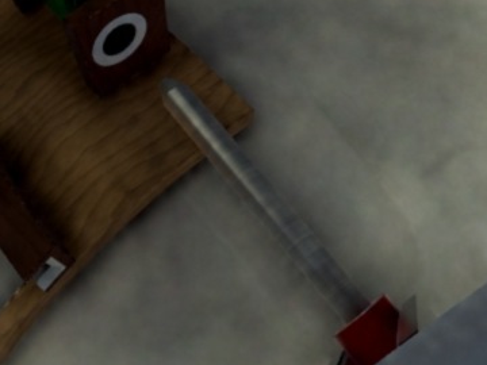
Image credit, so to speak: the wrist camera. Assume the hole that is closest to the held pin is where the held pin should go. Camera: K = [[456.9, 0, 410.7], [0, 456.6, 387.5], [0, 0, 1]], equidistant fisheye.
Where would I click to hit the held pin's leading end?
(163, 80)
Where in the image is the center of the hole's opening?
(119, 39)
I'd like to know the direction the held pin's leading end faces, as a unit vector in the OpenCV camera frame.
[-0.62, -0.74, -0.26]
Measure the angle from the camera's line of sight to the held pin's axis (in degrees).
55.3 deg
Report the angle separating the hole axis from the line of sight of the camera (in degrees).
48.2 deg
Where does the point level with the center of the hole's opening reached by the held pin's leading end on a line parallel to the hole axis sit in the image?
(119, 38)
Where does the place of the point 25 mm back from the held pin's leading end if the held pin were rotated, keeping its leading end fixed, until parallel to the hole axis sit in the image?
(210, 127)
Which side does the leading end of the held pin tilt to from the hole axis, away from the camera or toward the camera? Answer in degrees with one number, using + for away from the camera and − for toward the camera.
0.6
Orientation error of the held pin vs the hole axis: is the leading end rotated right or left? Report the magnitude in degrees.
Right, 4.2 deg
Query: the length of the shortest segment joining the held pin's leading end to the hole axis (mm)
0.7 mm
